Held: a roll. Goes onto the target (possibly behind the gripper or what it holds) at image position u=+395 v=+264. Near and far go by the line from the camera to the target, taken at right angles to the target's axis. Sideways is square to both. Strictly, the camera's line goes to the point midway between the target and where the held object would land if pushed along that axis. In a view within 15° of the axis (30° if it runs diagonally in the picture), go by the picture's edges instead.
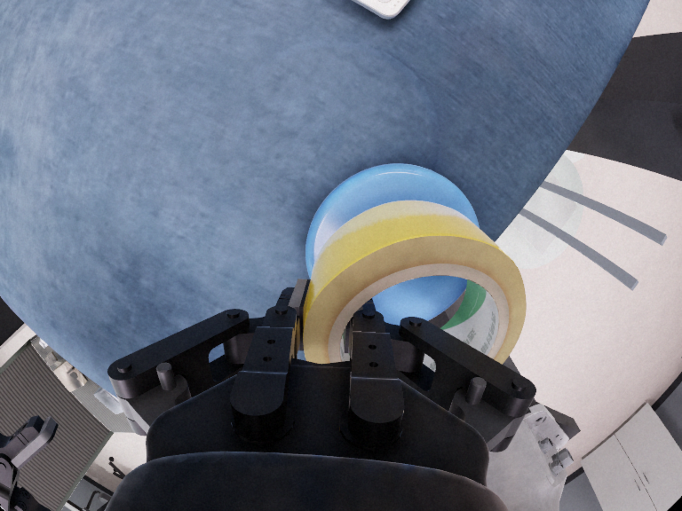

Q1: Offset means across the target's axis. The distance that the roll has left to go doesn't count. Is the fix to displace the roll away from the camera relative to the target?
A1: No
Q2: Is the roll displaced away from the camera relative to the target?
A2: Yes
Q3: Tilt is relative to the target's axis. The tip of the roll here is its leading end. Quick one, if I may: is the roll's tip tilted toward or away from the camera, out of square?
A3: Toward
